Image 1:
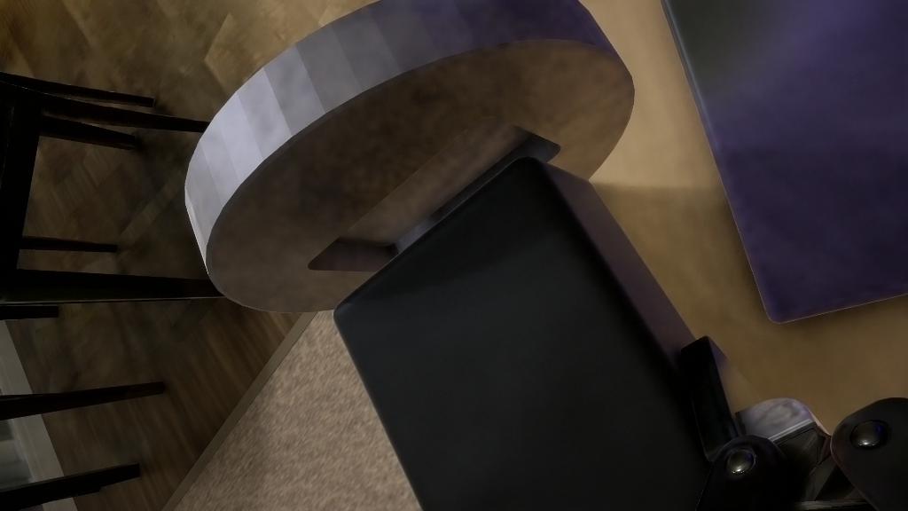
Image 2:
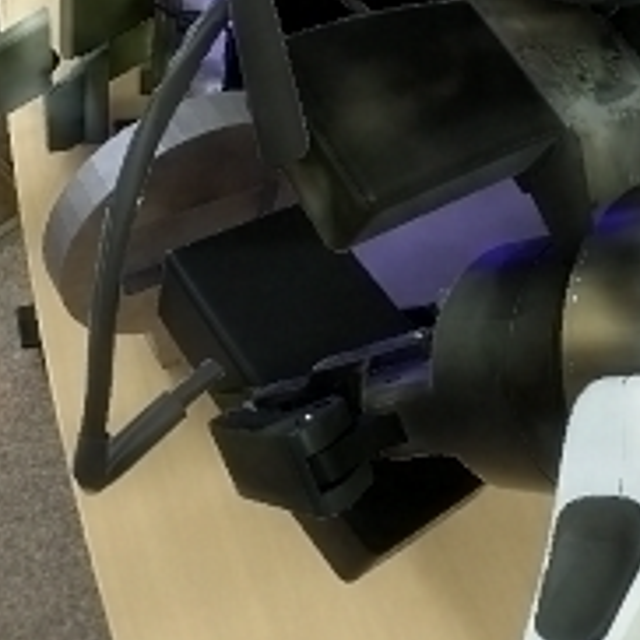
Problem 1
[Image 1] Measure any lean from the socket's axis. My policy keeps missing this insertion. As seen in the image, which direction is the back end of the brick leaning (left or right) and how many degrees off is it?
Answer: Right, 3 degrees

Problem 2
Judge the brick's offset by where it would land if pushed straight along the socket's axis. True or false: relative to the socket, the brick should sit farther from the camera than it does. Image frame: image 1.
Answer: True

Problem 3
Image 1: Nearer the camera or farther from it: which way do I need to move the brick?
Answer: Farther from it.

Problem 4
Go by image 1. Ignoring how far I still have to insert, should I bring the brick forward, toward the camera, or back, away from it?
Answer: I should bring it back.

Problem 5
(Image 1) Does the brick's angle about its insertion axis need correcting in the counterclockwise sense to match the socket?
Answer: Yes.

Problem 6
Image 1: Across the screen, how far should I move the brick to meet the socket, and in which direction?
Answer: 1.9 mm to the left
